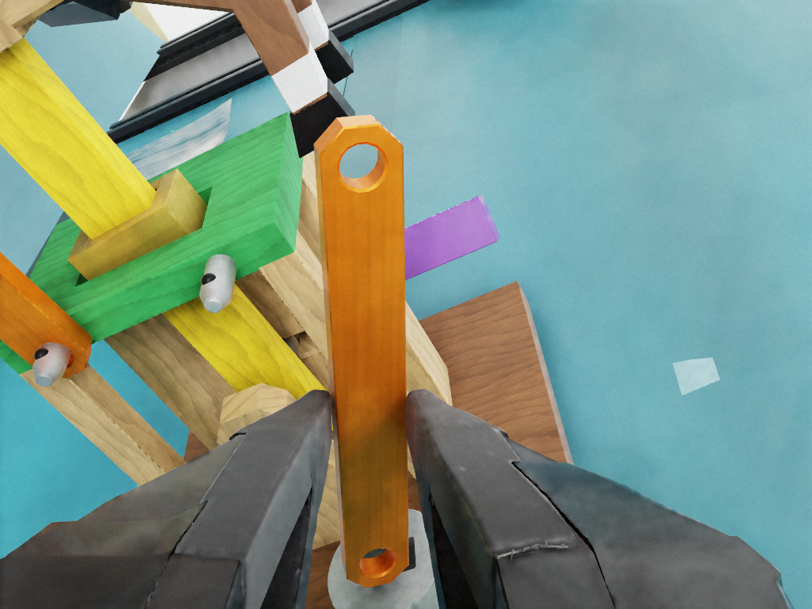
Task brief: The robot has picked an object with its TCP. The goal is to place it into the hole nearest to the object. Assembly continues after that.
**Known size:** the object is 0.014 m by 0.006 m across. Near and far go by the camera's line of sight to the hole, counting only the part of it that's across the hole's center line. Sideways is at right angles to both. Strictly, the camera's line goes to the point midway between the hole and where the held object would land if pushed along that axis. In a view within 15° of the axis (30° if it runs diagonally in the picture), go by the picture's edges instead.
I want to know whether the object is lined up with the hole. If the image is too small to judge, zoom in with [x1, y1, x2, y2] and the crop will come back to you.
[130, 279, 460, 609]
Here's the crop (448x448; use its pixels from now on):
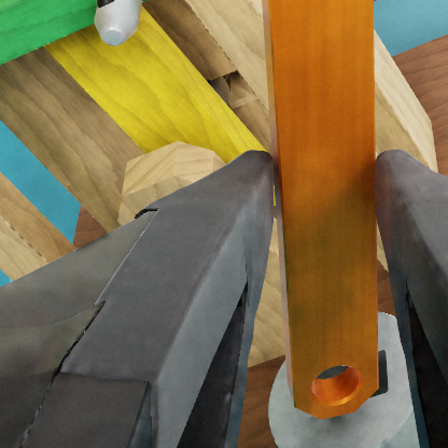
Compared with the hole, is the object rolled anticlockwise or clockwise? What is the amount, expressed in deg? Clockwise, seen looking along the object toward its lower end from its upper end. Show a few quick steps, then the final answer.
Across its lower end, its midline runs from (307, 409) to (359, 397)
Matched to the hole, that would run from (306, 403) to (360, 403)
So it's rolled about 15° anticlockwise
Answer: 15° anticlockwise
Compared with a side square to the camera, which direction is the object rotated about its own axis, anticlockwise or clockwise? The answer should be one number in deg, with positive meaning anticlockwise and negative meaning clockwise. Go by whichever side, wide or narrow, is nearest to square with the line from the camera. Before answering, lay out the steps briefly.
Across its lower end, its midline runs from (307, 409) to (359, 397)
Square to the camera, that would run from (306, 405) to (360, 402)
So it's rolled about 12° anticlockwise
Answer: 12
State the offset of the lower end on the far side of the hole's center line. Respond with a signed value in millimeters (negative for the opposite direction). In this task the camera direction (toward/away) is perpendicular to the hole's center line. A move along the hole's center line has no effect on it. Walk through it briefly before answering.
Lower end at (333, 403), hole at (343, 384)
Gap along the axis ≈ 3.6 mm
Pushed straight in, it lands at (343, 414)
Its miss has a component of 21.8 px nearer to the camera
Scale that way ≈ 4.54 px/mm
Offset = 21.8 / 4.54 = 4.8 mm
Answer: -4.8
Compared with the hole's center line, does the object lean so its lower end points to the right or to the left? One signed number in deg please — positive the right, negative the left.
-26
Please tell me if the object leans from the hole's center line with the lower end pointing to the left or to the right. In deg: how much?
26° left
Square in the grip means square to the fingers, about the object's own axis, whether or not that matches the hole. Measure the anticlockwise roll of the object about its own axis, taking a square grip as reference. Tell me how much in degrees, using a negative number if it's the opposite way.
14
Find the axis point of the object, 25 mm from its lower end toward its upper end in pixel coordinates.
(328, 287)
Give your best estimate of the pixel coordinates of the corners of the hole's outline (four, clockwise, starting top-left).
(300, 377), (385, 348), (388, 391), (300, 420)
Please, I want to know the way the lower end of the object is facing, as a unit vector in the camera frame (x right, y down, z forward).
[0.01, 0.87, 0.49]
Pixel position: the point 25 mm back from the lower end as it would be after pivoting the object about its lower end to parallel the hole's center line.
(259, 320)
